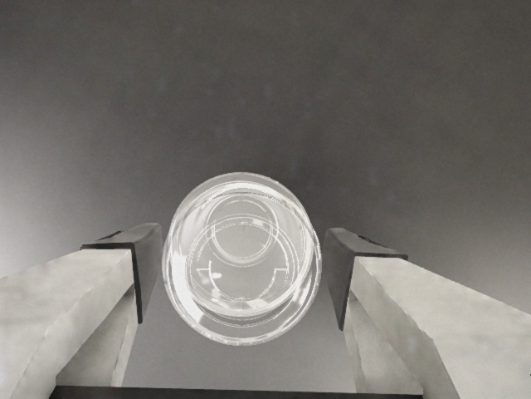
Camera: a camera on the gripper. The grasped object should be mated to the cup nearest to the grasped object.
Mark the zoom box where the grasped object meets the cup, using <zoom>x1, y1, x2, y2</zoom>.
<zoom>100, 99, 400, 399</zoom>
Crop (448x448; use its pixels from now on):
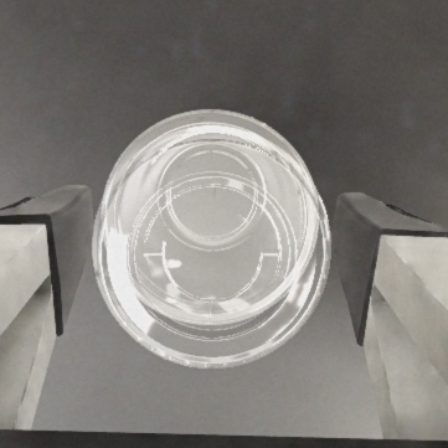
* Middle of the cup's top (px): x=210, y=219
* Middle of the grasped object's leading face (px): x=212, y=247
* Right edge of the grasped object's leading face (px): x=333, y=247
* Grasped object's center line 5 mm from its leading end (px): x=212, y=252
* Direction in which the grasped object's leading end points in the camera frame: [-0.03, -0.07, 1.00]
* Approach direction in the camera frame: [-0.03, -0.08, 1.00]
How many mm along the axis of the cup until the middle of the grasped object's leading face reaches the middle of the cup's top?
Hard to tell from nearly end-on: roughly 0 to 5 mm. A side view would help.
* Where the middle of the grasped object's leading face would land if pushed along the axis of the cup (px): x=212, y=245
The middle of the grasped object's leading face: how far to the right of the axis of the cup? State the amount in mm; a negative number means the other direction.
0.4
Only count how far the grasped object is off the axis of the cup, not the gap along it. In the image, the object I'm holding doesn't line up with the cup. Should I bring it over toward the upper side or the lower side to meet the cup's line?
upper
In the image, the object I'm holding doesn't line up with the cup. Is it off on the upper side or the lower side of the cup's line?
lower
